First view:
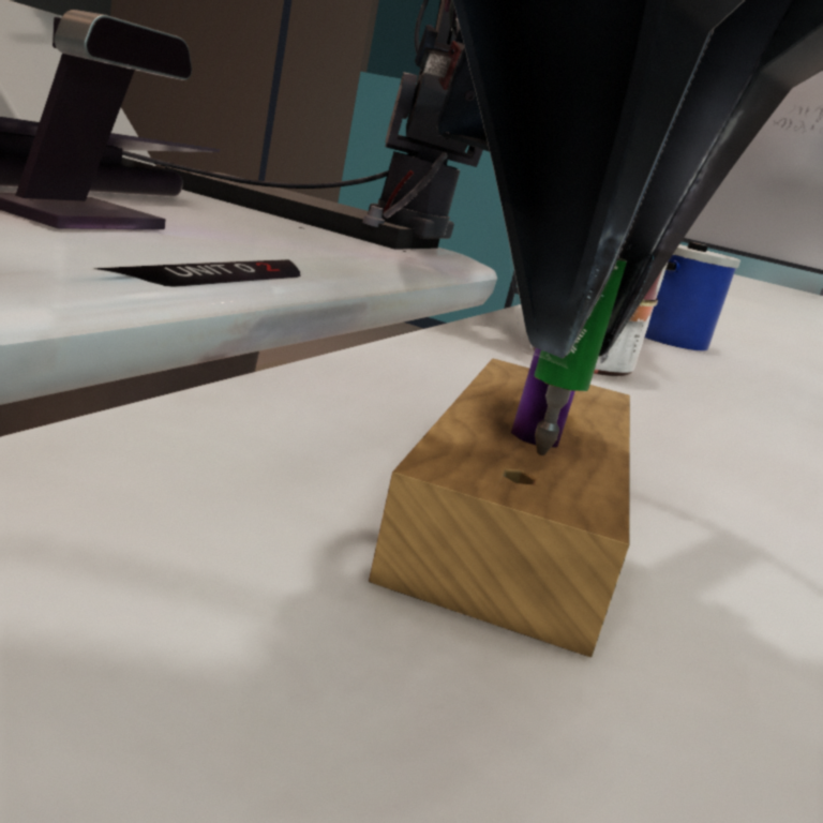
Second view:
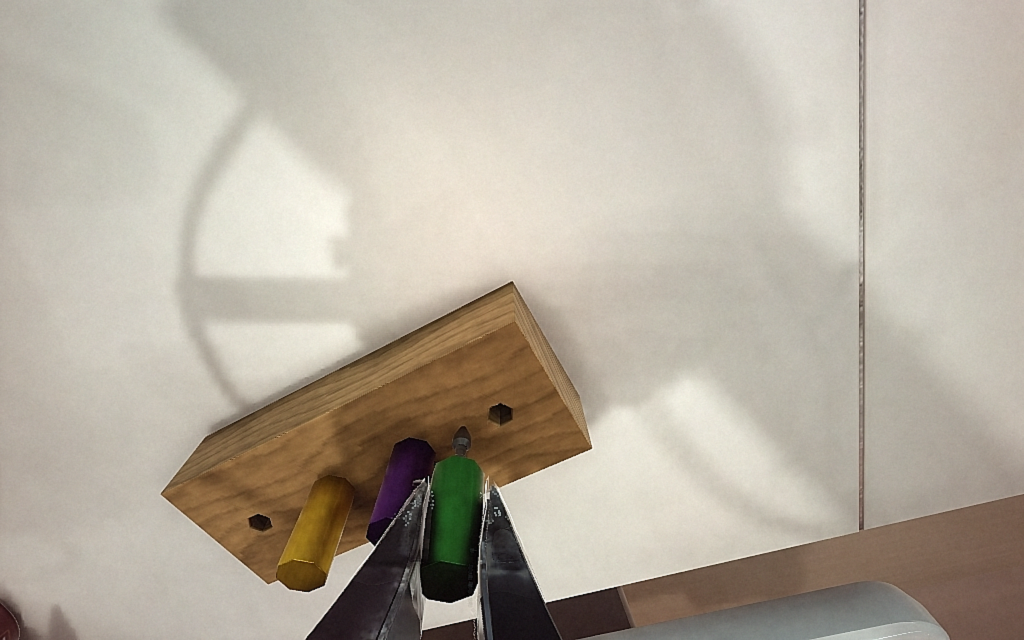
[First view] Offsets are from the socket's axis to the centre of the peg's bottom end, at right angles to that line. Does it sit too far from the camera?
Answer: Yes.
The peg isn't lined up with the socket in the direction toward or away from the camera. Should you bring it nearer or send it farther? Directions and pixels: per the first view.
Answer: Nearer
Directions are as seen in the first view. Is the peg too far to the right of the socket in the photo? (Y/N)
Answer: Y
